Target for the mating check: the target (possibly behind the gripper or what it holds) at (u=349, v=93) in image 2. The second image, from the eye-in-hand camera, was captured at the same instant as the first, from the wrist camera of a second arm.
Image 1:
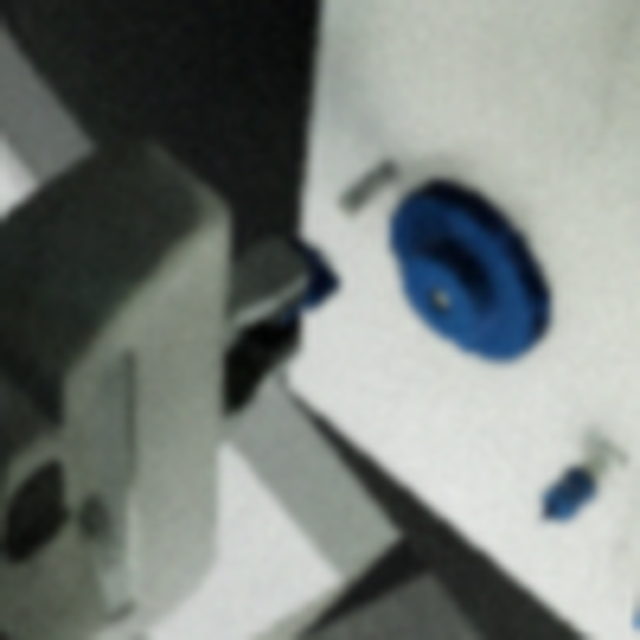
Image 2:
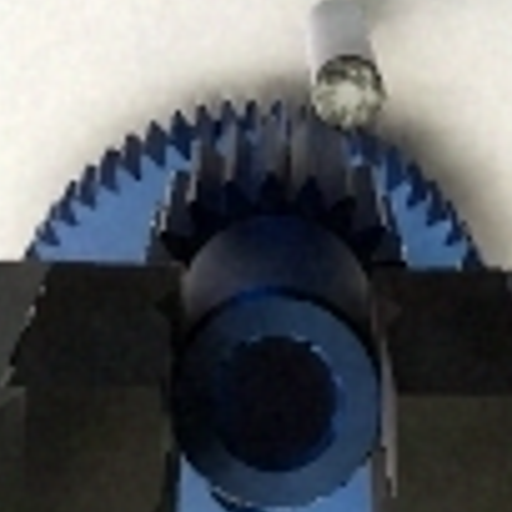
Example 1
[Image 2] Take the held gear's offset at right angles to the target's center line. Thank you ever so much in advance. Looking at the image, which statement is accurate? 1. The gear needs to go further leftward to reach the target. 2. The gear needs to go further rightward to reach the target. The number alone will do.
2
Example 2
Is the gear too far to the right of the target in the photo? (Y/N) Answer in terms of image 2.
N
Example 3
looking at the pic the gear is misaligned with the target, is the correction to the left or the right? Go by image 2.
to the right
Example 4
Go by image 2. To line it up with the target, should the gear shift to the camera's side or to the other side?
the camera's side
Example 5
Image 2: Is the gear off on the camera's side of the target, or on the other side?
the other side
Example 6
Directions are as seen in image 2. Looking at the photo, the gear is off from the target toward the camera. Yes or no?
No
